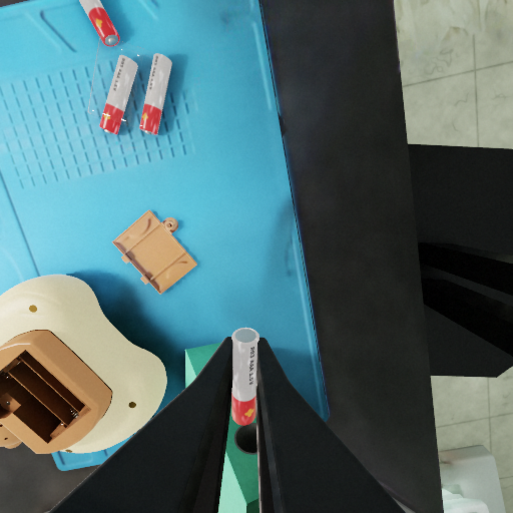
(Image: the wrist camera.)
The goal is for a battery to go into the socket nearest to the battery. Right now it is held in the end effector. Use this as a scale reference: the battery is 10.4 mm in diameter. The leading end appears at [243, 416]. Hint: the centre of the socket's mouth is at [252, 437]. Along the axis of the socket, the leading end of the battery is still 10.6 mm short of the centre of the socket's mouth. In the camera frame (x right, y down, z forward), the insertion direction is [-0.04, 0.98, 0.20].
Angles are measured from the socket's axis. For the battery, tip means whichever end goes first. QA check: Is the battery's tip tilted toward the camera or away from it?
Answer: The tip is tilted 10.7° away from the camera.
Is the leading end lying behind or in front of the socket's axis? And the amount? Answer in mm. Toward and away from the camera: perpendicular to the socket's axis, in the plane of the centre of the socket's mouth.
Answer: 0 mm
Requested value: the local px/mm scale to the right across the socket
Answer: 2.2
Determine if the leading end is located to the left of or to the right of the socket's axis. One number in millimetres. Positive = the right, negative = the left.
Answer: -4
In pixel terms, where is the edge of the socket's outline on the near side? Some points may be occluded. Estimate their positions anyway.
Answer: [252, 452]
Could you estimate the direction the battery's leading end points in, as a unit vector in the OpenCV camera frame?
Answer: [-0.03, 0.93, 0.38]
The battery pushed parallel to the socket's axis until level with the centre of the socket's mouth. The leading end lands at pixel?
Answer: [243, 436]
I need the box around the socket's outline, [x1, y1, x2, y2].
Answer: [235, 424, 268, 452]
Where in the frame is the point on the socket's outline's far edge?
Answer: [252, 424]
